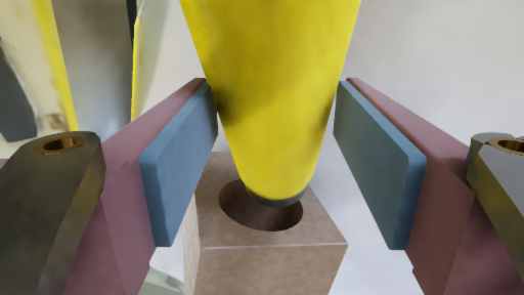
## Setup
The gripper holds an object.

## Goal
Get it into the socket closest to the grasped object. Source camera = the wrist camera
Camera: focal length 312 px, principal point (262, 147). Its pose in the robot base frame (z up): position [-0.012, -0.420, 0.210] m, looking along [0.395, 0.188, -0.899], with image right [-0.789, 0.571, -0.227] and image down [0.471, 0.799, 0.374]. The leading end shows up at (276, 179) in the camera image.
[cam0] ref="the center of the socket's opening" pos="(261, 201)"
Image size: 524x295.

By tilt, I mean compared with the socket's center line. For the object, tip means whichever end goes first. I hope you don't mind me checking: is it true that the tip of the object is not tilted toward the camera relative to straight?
Yes

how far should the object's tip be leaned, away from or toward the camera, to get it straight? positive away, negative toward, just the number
-26°

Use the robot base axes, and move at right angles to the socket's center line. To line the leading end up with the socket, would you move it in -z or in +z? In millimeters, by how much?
+z, 1.0 mm

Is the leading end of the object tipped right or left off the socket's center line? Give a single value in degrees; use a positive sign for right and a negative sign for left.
+10

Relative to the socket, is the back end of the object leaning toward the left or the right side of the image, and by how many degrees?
Toward the left side, 10 degrees

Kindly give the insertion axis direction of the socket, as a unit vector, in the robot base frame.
[0.74, 0.68, 0.00]

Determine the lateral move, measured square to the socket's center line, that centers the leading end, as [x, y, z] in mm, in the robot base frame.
[3.2, -3.5, 1.0]

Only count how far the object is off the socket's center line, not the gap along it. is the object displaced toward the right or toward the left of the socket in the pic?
toward the right

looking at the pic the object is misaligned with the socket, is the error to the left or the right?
to the right

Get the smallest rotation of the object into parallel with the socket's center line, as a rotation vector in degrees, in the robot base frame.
[18, -20, -8]

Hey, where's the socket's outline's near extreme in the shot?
(253, 229)

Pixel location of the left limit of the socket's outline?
(219, 191)

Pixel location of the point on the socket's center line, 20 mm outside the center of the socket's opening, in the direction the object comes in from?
(268, 168)

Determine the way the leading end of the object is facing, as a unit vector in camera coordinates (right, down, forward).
[0.05, 0.65, 0.75]

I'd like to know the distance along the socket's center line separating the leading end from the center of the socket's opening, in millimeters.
14.9 mm

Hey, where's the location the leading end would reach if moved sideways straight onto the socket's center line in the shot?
(266, 177)

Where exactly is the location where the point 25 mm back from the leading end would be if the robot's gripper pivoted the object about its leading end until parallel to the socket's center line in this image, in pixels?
(287, 134)

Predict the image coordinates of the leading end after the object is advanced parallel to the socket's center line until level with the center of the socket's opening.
(270, 203)

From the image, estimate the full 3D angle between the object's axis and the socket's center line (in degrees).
28 deg
